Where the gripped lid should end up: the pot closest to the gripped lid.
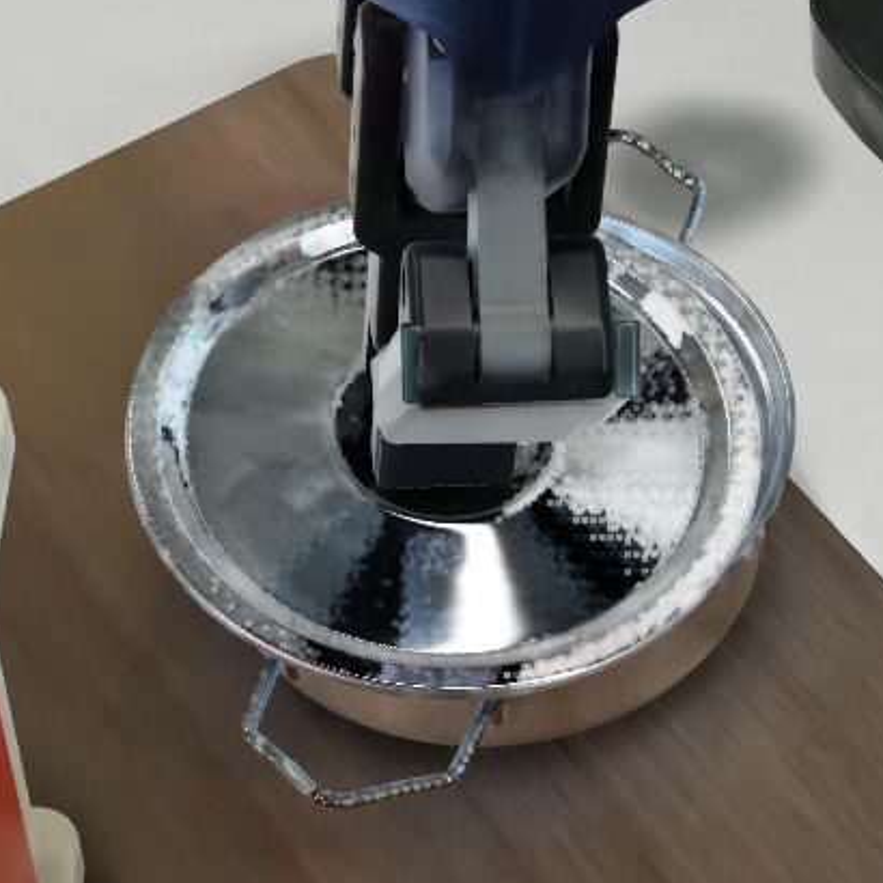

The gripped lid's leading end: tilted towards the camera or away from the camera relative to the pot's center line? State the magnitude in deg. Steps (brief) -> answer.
Leading end at [444, 441]
10 mm back along its center line: [447, 402]
If it were straight, that would be at [440, 398]
The difference has a component of 3.5 px towards the camera
At about 4.89 px/mm, that's 3.5 / 4.89 = 0.7 mm
Its top leans asin(0.7 / 10) = 4° that way, so its leading end points away from the camera
Answer: 4° away
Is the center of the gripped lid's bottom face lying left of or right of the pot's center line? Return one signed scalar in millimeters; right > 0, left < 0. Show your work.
Leading end at [444, 441], pot at [483, 421]
Gap along the axis ≈ 9.9 mm
Pushed straight on, it lands at [448, 482]
Its miss has a component of 40.4 px left
Scale that way ≈ 6.37 px/mm
Offset = 40.4 / 6.37 = 6.3 mm
Answer: -6.3
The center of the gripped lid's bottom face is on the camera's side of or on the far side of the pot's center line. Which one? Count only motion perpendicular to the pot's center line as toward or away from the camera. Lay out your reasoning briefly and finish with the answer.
Leading end at [444, 441], pot at [483, 421]
Gap along the axis ≈ 9.9 mm
Pushed straight on, it lands at [448, 482]
Its miss has a component of 57.9 px towards the camera
Scale that way ≈ 4.81 px/mm
Offset = 57.9 / 4.81 = 12.0 mm
Answer: Camera's side
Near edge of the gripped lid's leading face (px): [465, 705]
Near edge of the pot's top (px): [506, 668]
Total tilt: 7°
